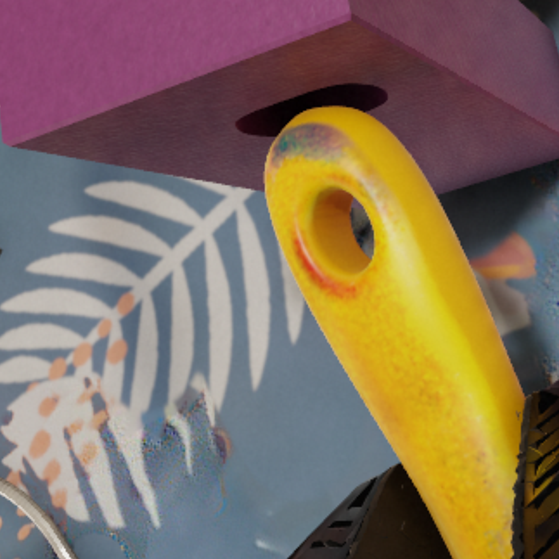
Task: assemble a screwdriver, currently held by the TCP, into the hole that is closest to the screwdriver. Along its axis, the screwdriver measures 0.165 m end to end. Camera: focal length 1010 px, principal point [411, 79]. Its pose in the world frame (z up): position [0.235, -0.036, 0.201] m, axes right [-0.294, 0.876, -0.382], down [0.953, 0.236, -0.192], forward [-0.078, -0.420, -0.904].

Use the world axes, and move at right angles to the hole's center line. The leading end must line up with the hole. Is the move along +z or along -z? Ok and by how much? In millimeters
9.7 mm -z
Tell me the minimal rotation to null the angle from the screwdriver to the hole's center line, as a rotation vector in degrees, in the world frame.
[3, -5, -14]
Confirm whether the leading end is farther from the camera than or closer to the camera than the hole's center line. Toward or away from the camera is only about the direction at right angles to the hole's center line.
closer
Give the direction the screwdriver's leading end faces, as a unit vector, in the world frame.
[-0.69, -0.71, 0.10]
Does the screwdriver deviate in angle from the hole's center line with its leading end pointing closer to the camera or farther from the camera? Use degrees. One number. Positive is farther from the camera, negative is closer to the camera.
+1
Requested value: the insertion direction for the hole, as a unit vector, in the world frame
[-0.85, -0.53, 0.00]
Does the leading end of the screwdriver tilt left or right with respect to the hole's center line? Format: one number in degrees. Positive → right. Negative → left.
-15
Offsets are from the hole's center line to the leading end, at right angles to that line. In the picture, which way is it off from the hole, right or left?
left
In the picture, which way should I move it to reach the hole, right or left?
right
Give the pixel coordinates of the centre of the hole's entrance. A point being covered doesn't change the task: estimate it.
[312, 111]
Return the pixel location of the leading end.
[303, 112]
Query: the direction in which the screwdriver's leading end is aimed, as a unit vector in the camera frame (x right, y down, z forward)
[-0.46, -0.85, 0.26]
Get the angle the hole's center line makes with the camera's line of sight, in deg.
74
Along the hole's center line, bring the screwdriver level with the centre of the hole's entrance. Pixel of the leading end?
[298, 91]
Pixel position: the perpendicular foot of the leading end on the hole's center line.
[316, 131]
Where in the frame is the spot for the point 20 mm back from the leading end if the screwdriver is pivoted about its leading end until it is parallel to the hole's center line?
[334, 272]
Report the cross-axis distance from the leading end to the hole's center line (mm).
10.2
